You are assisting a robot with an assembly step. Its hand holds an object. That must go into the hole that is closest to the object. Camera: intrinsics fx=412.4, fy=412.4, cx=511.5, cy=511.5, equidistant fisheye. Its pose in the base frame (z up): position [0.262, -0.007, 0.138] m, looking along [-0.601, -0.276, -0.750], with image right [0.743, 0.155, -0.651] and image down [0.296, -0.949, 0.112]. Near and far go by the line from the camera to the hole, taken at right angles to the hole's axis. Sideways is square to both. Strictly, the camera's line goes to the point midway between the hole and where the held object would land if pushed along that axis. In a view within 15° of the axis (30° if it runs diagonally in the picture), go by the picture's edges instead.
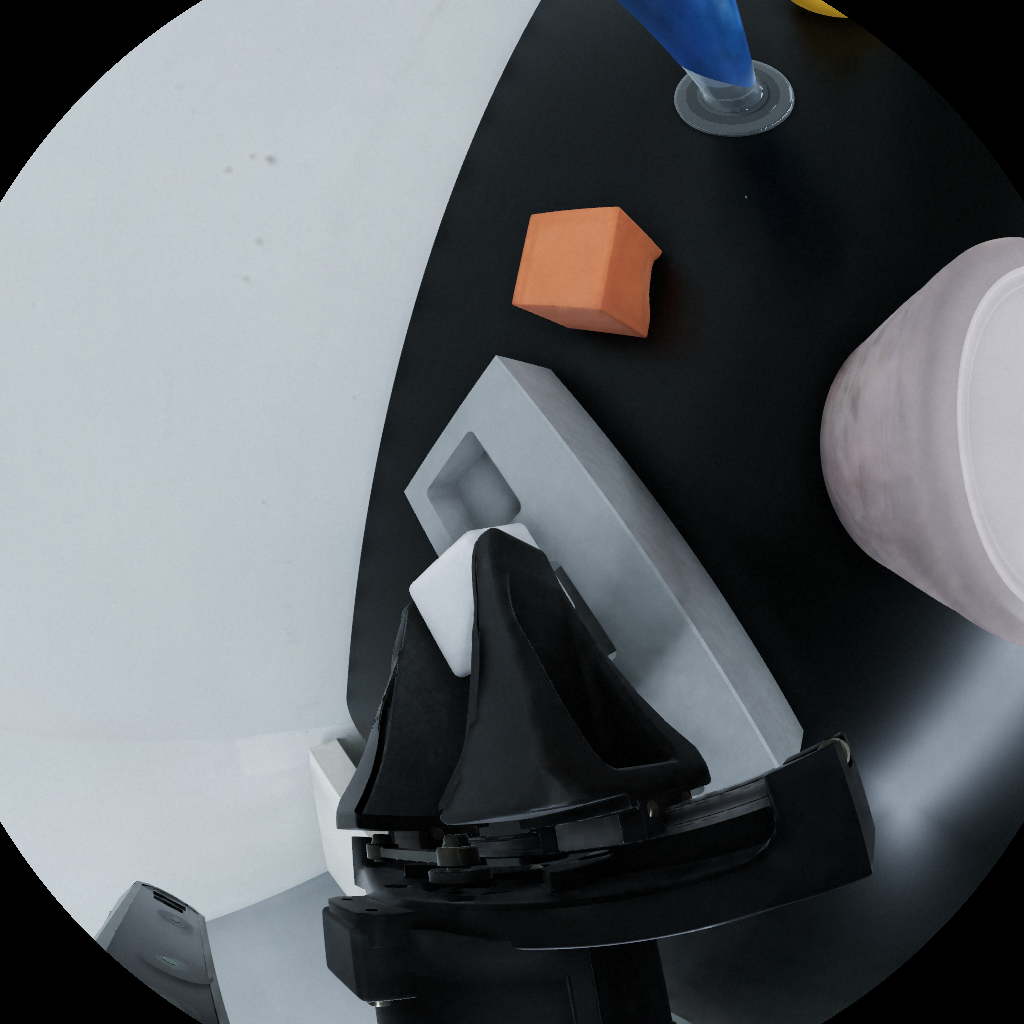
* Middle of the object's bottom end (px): x=516, y=590
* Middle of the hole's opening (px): x=550, y=631
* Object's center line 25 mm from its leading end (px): x=465, y=609
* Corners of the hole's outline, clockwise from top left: x=492, y=610, x=555, y=556, x=620, y=655, x=544, y=694
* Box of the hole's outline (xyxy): [492, 556, 620, 694]
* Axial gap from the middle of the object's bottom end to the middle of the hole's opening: 7.5 mm
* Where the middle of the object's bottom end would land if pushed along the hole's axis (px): x=531, y=584
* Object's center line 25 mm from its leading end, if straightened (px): x=459, y=611

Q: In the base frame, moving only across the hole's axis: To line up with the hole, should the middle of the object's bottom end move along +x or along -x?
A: +x

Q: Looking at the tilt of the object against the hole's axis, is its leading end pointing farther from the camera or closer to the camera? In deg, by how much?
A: Farther, 6°

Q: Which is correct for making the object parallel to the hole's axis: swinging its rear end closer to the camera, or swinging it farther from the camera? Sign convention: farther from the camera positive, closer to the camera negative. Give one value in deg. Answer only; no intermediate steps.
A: 6

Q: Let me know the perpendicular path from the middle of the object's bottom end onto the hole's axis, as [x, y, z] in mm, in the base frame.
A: [11.2, -13.1, 0.0]

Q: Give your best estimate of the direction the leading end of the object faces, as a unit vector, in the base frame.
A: [-0.08, -0.07, -0.99]

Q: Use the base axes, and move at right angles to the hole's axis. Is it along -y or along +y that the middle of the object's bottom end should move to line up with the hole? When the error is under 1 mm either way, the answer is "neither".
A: -y
